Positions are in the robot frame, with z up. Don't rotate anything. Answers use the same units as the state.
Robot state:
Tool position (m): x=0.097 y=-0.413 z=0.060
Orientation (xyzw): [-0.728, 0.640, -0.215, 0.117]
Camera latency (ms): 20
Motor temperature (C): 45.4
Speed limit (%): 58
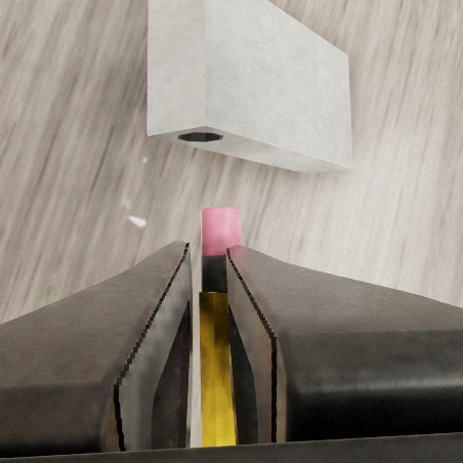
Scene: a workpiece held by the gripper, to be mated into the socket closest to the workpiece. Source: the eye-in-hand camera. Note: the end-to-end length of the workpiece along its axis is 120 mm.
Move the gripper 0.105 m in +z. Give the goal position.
x=0.097 y=-0.413 z=0.165
